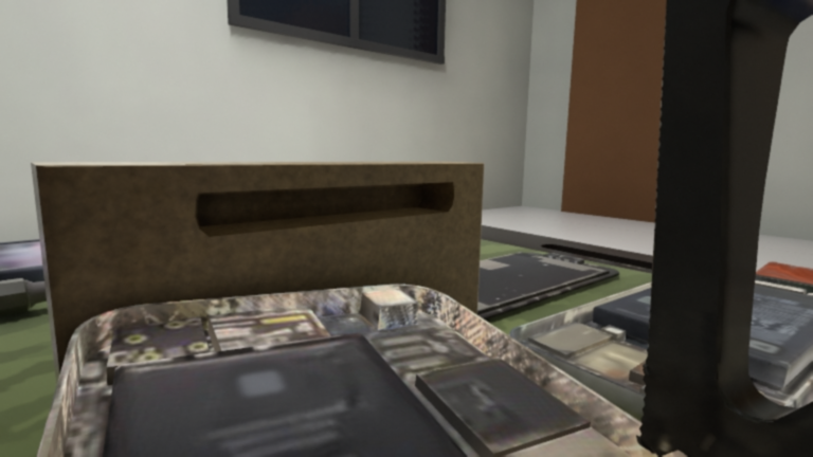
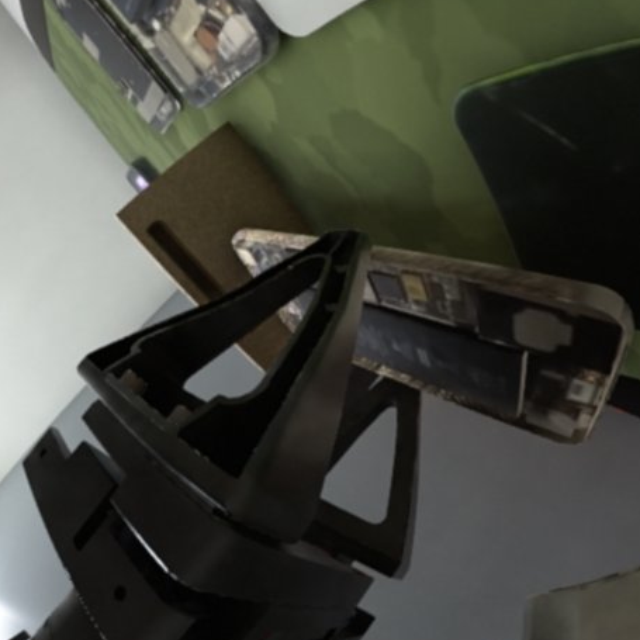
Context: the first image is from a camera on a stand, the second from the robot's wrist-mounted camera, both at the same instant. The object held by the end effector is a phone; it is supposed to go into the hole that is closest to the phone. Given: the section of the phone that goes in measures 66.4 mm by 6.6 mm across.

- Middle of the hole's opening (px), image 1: [351, 204]
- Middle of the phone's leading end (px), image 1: [282, 305]
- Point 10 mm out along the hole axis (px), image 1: [378, 208]
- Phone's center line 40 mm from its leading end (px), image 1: [366, 431]
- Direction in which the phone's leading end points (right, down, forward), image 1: [-0.48, -0.25, 0.84]
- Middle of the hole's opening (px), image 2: [204, 281]
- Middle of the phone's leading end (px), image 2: [266, 286]
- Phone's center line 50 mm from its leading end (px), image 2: [352, 313]
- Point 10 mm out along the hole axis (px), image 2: [210, 283]
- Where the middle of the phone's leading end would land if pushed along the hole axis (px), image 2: [261, 285]
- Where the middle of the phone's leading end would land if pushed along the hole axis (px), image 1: [269, 298]
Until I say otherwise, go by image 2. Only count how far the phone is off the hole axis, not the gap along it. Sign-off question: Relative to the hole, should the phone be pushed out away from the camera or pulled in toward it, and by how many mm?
In toward the camera, 27 mm
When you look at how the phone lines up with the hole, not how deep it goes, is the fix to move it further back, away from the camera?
No
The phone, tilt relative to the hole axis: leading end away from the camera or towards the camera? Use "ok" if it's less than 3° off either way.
Towards
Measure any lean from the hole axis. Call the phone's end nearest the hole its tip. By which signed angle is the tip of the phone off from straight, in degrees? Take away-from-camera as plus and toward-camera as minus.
-13°
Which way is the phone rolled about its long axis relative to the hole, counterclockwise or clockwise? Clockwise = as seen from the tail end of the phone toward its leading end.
Clockwise
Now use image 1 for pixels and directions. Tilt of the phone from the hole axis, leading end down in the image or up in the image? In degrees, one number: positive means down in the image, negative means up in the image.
-10
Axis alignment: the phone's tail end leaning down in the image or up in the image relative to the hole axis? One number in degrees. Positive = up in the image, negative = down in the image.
-10
